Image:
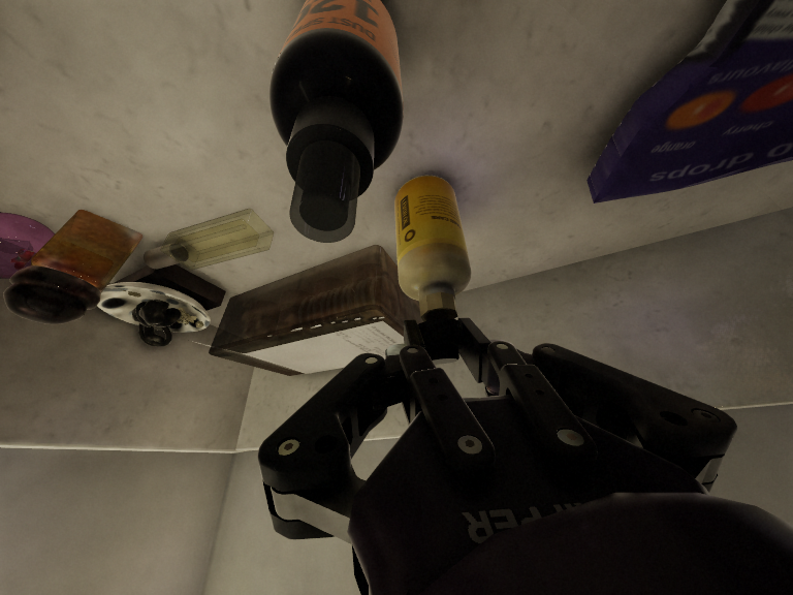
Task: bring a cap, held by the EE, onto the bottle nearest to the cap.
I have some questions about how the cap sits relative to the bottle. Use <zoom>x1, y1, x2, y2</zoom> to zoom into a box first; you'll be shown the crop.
<zoom>400, 280, 510, 390</zoom>
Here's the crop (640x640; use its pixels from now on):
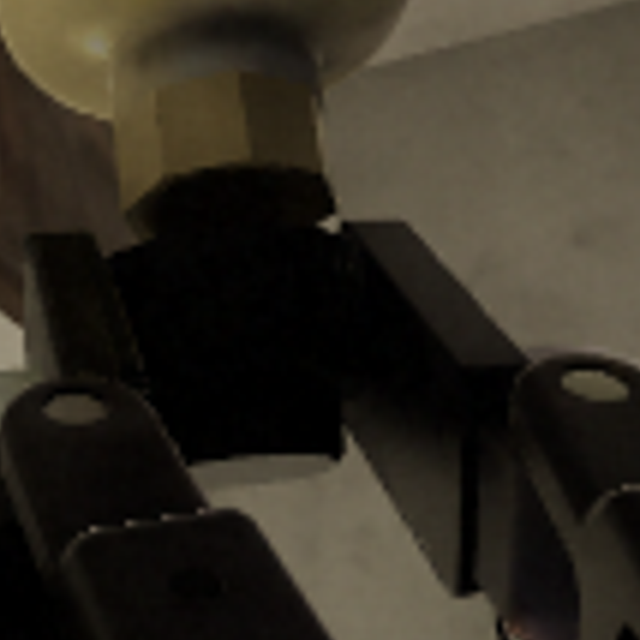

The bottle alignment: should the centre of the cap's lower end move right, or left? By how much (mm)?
right, 1.7 mm
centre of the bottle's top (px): (230,212)
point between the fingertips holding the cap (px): (206,310)
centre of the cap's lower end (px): (220,265)
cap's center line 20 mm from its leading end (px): (247,466)

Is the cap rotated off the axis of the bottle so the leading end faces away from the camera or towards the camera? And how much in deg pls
towards, 8.8°

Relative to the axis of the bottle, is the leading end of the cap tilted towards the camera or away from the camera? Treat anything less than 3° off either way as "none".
towards
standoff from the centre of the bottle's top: 5.6 mm
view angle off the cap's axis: 74.0°
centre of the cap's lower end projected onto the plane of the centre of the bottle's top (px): (213,215)
